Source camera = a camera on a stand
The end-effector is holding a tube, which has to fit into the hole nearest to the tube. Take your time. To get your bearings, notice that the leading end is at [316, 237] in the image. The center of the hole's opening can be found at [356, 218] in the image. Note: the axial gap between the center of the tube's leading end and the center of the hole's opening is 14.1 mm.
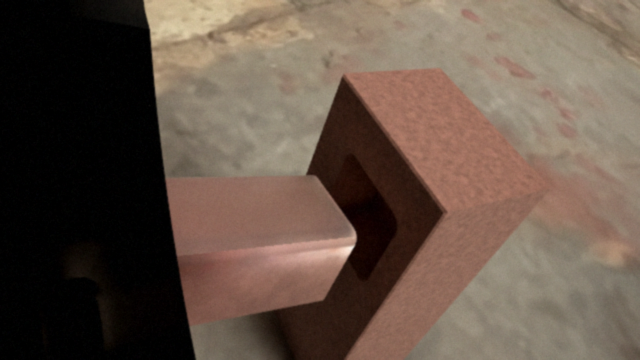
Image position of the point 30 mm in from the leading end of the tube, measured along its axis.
[207, 249]
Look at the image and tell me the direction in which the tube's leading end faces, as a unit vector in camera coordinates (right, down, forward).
[0.81, -0.02, 0.59]
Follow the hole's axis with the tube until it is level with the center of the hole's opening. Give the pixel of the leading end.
[362, 227]
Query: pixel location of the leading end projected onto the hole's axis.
[311, 228]
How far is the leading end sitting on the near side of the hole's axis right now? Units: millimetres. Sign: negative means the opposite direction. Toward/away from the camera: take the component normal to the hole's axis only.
2
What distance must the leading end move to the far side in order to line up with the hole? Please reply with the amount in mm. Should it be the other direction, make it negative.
2
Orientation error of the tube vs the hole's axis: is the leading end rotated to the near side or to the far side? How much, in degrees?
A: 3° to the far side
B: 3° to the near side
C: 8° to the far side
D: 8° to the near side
C
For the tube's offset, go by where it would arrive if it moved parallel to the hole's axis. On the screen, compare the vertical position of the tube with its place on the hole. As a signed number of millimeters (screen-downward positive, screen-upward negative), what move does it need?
-3 mm
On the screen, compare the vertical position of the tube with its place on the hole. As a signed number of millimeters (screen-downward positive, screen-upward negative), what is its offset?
+3 mm
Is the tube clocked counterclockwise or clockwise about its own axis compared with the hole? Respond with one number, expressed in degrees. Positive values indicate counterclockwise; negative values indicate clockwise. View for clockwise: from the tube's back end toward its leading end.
6
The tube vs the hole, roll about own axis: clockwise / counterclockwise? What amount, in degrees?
Counterclockwise, 6°
